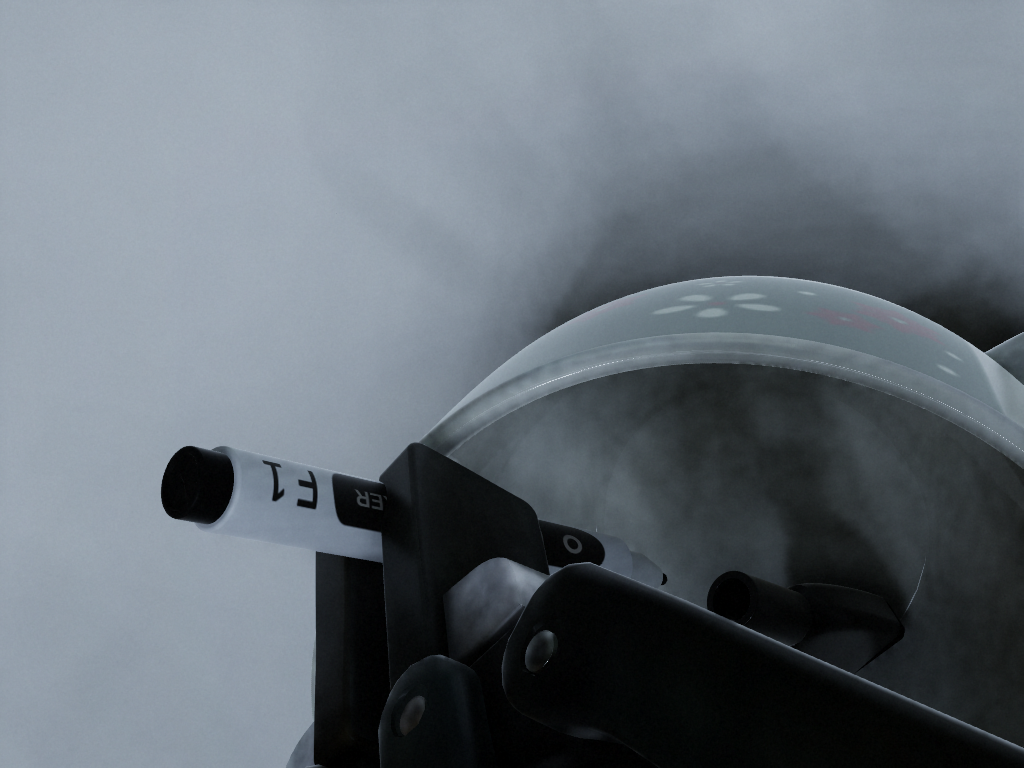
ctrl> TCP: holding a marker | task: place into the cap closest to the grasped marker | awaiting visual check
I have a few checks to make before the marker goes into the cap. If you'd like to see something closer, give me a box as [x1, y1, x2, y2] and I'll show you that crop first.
[510, 400, 790, 680]
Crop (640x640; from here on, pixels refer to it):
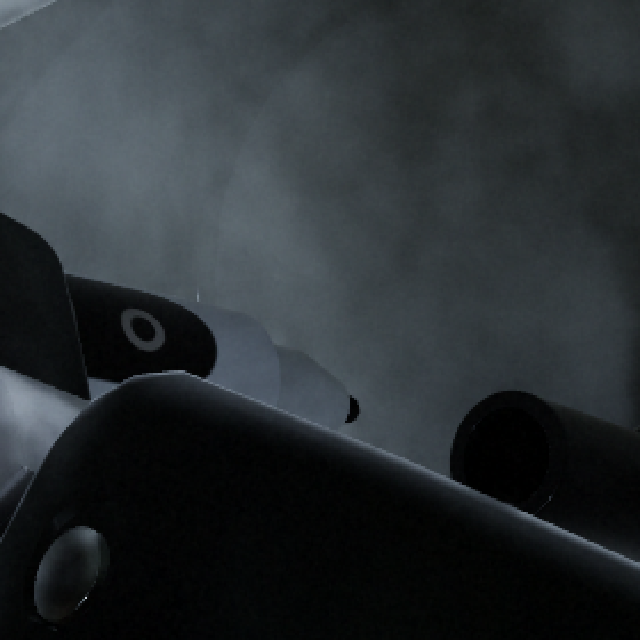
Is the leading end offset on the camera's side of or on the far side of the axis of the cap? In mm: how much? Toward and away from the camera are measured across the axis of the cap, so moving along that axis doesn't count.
far side, 2.4 mm
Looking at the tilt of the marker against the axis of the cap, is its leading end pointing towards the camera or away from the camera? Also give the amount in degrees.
away, 1°
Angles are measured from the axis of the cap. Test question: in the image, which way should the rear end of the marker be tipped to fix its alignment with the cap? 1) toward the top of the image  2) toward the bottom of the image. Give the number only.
1
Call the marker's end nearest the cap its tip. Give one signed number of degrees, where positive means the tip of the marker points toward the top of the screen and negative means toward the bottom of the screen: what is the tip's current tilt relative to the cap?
4
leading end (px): (360, 412)
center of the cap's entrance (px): (505, 457)
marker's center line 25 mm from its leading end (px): (133, 366)
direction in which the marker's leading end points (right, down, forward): [0.68, 0.23, 0.70]
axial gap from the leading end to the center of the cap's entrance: 15.1 mm
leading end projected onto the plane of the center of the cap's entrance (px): (478, 451)
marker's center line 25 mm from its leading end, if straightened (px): (135, 338)
